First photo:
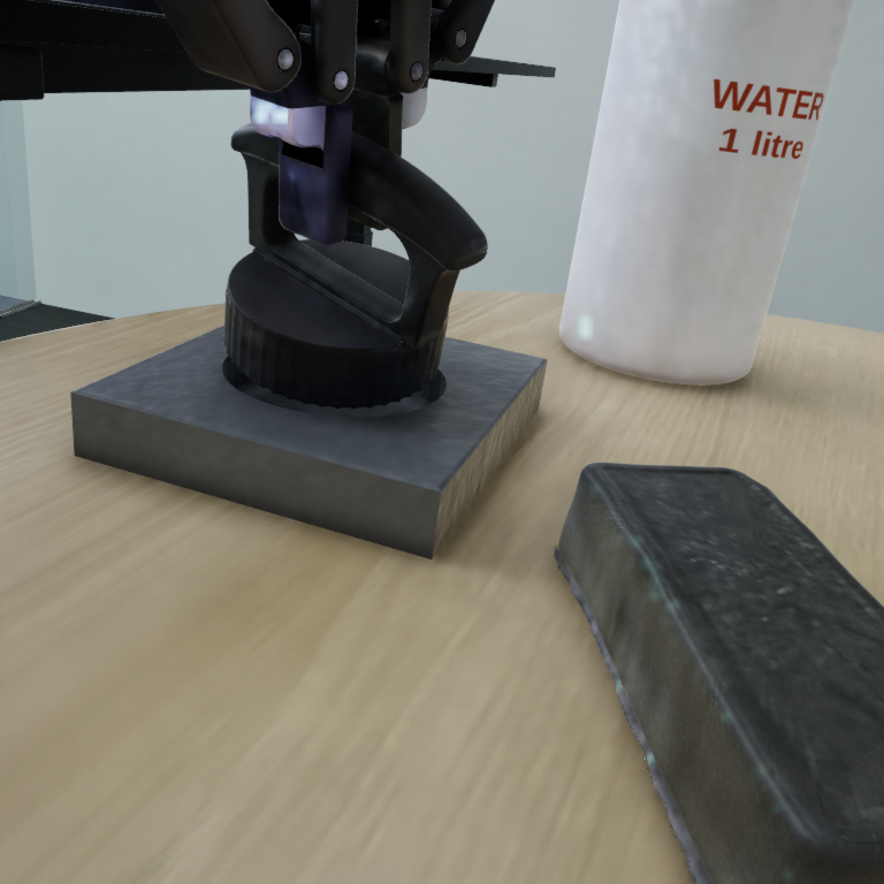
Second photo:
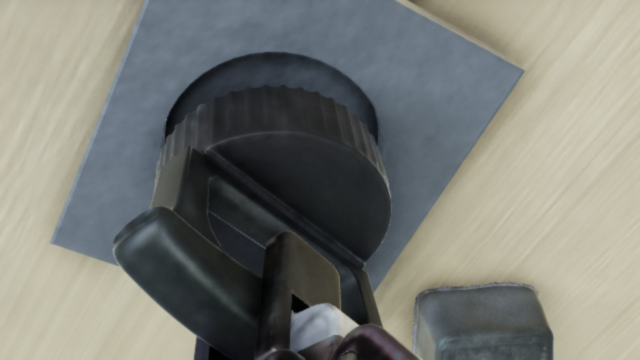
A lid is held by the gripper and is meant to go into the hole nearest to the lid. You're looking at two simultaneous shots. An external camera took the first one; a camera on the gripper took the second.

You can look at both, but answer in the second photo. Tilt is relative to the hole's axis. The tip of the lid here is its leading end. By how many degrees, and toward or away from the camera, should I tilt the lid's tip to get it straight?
13 degrees, away from the camera.
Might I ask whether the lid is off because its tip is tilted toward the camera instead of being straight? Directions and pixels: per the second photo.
Yes
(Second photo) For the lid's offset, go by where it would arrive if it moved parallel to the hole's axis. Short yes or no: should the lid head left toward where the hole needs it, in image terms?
No
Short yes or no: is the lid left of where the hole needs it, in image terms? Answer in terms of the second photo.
Yes
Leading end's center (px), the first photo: (333, 346)
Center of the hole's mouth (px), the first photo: (336, 372)
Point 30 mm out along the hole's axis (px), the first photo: (342, 282)
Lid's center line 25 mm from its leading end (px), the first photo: (341, 276)
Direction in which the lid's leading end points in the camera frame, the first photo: [-0.16, 0.78, 0.61]
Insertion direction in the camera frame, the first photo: [-0.12, 0.90, 0.41]
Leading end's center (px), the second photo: (270, 177)
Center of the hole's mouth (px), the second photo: (274, 161)
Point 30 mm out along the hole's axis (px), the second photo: (277, 209)
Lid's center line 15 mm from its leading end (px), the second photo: (273, 211)
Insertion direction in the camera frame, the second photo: [-0.09, -0.47, 0.88]
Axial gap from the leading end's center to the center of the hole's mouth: 9 mm
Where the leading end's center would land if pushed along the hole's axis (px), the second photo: (270, 164)
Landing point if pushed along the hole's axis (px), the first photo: (331, 372)
